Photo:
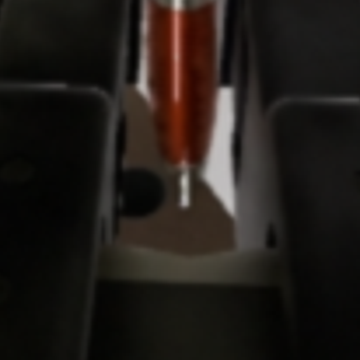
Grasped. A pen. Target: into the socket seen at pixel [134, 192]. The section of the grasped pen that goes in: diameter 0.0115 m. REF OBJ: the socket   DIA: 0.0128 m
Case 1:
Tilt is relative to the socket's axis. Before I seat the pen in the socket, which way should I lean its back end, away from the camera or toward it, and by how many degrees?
Away from the camera, by 6 degrees.
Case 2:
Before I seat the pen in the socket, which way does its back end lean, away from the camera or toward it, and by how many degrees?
Toward the camera, by 6 degrees.
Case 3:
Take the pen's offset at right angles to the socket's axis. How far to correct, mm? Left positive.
9.7 mm
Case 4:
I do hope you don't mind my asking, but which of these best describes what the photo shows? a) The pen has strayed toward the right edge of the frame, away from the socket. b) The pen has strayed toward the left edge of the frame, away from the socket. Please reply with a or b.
a
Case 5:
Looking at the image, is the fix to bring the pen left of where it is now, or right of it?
The fix is to bring it left.
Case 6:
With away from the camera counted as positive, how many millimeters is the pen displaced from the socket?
-10.2 mm
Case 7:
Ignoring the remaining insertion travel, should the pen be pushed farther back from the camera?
Yes.
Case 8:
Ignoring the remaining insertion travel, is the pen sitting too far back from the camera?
No.
